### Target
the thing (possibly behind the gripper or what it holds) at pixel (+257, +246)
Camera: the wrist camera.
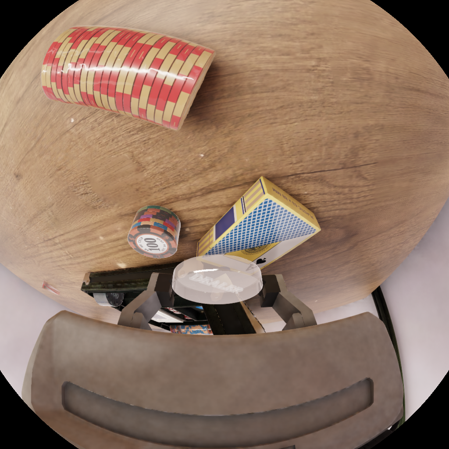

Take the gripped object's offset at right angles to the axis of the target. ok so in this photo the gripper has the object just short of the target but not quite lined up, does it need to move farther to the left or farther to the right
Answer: farther to the right

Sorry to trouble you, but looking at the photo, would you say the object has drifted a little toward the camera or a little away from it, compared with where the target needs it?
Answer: toward
